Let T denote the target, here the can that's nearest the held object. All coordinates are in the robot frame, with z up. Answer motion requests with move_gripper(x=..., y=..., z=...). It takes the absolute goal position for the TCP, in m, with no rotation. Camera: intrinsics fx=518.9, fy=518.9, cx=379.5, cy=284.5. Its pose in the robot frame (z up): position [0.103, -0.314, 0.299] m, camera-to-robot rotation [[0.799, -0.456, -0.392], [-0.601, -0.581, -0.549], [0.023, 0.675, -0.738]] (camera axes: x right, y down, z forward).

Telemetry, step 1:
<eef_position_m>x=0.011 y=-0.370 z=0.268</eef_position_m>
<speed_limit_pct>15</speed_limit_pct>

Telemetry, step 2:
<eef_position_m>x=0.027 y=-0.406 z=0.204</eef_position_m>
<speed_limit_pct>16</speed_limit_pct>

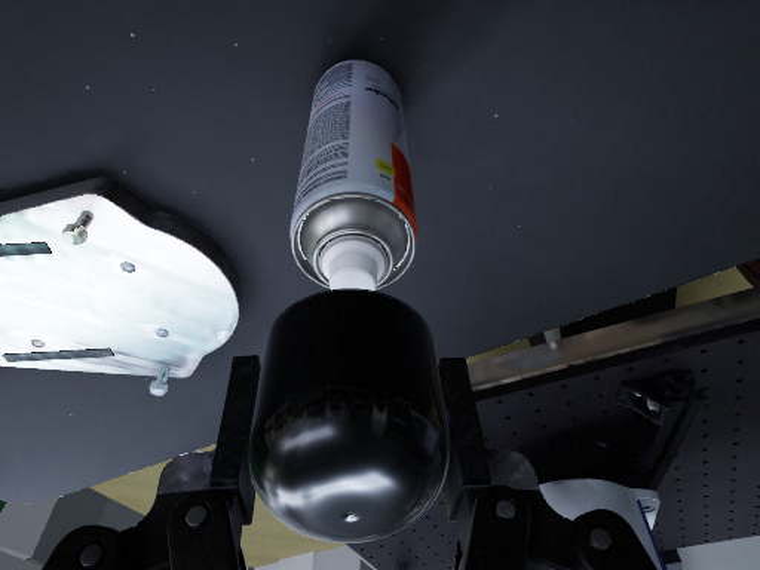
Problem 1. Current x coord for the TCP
0.027

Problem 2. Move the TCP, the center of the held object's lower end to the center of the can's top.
move_gripper(x=0.024, y=-0.411, z=0.166)

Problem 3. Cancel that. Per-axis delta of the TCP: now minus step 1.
x=0.016 y=-0.036 z=-0.064

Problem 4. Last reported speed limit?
16%
